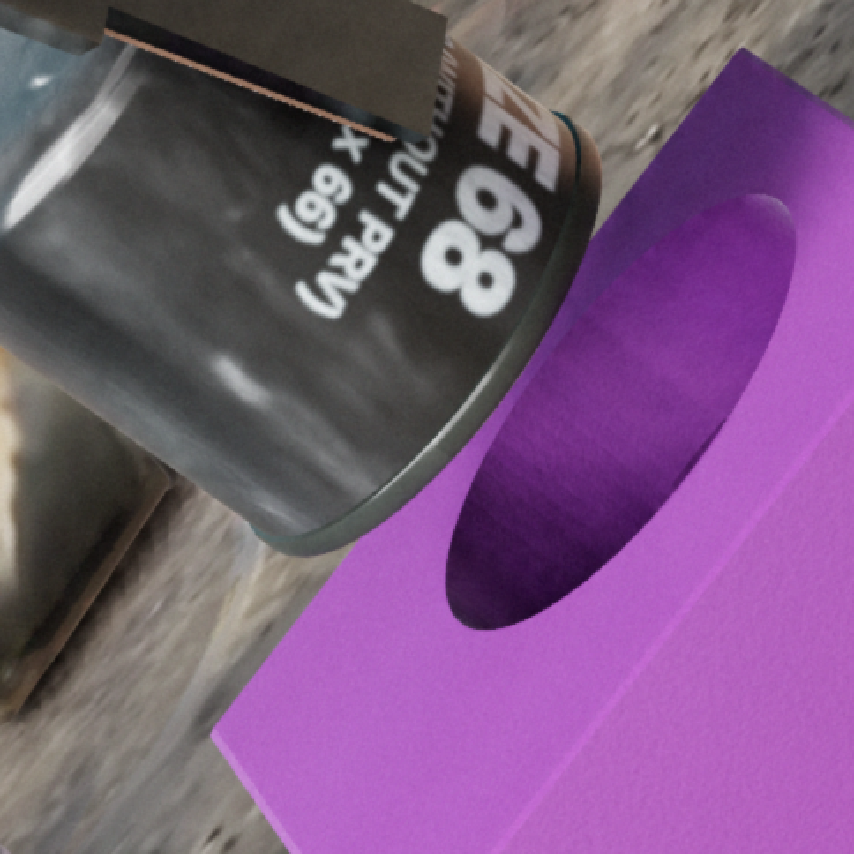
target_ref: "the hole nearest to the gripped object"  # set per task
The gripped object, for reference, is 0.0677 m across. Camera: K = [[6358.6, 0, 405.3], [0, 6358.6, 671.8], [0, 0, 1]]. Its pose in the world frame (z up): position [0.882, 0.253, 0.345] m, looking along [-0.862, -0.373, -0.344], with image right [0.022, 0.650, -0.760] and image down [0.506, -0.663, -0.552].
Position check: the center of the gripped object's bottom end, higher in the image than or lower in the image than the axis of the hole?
Lower
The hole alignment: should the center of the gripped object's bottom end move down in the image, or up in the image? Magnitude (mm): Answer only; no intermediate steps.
Up, 7.3 mm
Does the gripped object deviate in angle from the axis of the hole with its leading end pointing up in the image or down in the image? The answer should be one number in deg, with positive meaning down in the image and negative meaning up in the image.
-1
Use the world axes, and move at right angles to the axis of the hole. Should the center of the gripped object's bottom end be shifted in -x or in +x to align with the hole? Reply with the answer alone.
-x
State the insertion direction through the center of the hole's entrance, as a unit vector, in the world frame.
[0.00, 0.00, -1.00]
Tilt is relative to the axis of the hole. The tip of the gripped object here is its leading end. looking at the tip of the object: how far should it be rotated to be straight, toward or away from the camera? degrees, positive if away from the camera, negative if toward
-2°
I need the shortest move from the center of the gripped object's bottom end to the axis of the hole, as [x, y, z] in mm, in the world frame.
[-5.4, 5.8, 0.0]
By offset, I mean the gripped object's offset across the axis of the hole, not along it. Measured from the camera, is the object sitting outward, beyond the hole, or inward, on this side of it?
Inward
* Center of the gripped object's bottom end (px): x=438, y=346
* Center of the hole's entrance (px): x=617, y=410
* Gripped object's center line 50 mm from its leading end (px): x=140, y=127
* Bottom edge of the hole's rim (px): x=458, y=621
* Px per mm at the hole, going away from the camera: 2.6
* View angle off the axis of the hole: 70°
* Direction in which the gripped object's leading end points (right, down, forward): [0.76, 0.54, 0.37]
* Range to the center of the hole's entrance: 83.8 cm
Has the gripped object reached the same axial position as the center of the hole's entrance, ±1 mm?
No
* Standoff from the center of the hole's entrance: 26.2 mm
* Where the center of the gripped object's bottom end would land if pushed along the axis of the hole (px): x=590, y=460
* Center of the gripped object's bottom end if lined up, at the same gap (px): x=466, y=296
